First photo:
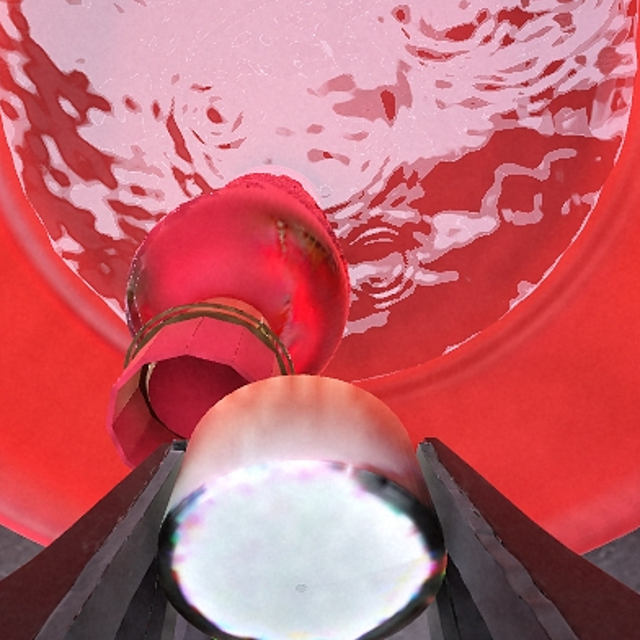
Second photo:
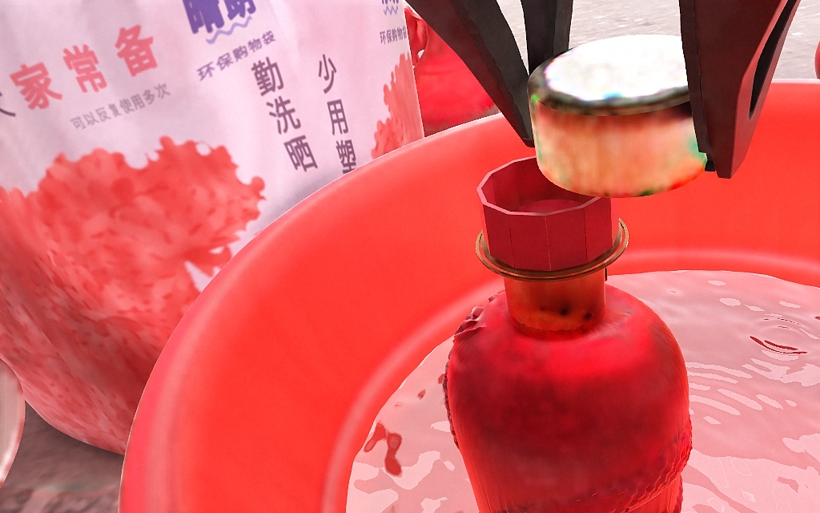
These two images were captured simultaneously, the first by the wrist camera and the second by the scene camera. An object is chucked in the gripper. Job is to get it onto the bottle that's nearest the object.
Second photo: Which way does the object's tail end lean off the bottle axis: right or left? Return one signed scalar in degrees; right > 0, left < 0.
-0.6
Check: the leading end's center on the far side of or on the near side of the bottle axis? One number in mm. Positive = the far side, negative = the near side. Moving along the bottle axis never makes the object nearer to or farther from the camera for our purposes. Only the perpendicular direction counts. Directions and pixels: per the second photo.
-11.6
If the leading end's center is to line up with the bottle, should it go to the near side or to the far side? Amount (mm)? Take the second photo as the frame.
Far side, 11.6 mm
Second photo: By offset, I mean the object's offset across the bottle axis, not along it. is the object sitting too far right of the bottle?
yes
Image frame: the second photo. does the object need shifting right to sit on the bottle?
no
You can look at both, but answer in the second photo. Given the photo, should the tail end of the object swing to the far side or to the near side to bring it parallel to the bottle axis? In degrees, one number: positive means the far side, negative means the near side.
4.6
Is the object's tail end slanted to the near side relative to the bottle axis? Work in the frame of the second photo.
Yes
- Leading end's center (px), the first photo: [300, 467]
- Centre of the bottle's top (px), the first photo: [192, 428]
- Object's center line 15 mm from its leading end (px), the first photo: [300, 532]
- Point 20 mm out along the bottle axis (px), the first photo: [167, 493]
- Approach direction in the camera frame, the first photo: [0.03, -0.33, 0.94]
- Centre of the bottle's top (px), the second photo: [545, 181]
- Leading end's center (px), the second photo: [625, 151]
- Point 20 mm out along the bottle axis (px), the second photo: [539, 117]
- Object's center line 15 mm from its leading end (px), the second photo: [624, 98]
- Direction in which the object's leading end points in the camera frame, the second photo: [0.21, 0.79, 0.57]
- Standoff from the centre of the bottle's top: 12.5 mm
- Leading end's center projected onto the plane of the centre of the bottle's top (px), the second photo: [626, 194]
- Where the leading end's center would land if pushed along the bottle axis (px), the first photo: [301, 429]
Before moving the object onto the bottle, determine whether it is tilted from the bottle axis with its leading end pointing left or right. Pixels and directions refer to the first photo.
Left
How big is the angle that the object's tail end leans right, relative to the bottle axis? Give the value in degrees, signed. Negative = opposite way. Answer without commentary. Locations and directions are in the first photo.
2.5
